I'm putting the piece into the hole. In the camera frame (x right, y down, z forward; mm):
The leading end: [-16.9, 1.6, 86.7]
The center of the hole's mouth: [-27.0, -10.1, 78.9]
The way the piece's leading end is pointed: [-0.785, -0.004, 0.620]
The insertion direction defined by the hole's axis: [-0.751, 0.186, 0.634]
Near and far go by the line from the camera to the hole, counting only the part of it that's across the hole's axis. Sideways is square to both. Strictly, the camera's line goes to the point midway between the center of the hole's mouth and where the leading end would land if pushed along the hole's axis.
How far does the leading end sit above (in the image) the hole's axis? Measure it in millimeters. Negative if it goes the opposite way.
-15
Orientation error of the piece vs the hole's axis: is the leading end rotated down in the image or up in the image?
Up
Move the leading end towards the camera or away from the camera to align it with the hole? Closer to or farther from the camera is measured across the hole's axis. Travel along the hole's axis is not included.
Towards
